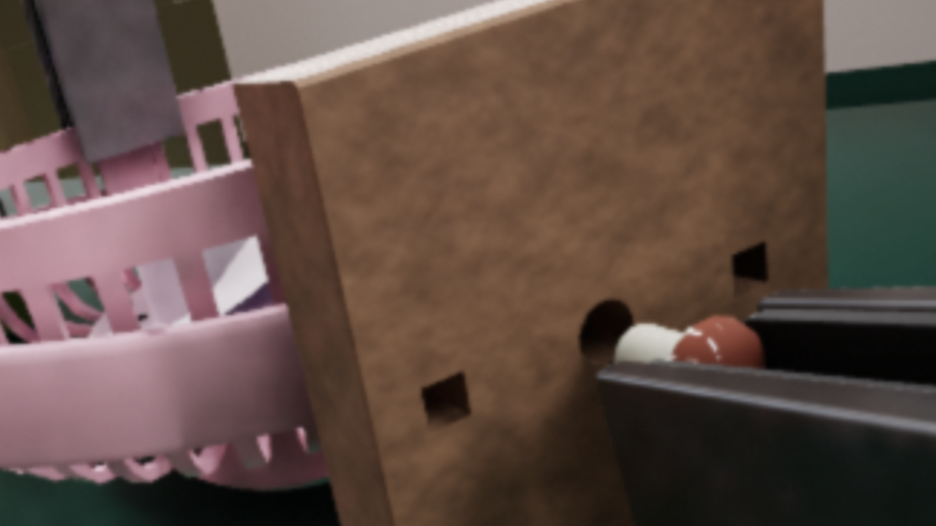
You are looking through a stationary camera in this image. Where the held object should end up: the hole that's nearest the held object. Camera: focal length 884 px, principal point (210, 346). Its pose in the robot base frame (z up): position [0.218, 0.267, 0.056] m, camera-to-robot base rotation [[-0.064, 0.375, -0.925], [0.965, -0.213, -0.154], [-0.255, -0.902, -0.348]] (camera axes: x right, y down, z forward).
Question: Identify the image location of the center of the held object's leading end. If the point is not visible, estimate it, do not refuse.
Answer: (638, 352)
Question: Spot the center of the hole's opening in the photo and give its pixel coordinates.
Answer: (606, 332)
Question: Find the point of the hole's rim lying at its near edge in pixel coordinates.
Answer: (581, 324)
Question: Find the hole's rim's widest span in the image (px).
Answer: 69 px
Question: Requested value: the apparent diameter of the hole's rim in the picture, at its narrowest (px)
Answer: 50 px
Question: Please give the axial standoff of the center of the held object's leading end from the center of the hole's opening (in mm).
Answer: 4.3 mm
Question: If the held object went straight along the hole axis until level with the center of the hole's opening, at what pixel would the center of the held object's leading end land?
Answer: (609, 343)
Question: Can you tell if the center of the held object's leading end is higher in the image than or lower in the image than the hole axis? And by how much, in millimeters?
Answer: lower, 1.1 mm
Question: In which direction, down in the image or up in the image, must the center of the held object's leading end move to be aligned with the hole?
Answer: up
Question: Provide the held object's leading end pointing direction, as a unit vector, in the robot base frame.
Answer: [-0.91, -0.42, 0.00]
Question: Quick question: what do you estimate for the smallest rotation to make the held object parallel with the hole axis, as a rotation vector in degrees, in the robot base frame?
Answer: [0, 0, 0]
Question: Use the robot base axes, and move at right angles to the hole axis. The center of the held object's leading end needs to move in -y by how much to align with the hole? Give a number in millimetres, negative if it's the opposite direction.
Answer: 0.3
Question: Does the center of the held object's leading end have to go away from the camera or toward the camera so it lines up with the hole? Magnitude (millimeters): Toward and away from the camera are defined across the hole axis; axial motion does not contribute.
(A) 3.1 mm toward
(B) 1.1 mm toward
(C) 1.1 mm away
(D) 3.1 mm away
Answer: B
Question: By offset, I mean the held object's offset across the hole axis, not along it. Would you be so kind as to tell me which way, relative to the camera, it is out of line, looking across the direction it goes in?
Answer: Away from the camera
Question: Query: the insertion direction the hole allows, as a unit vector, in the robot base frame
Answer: [-0.91, -0.42, 0.00]
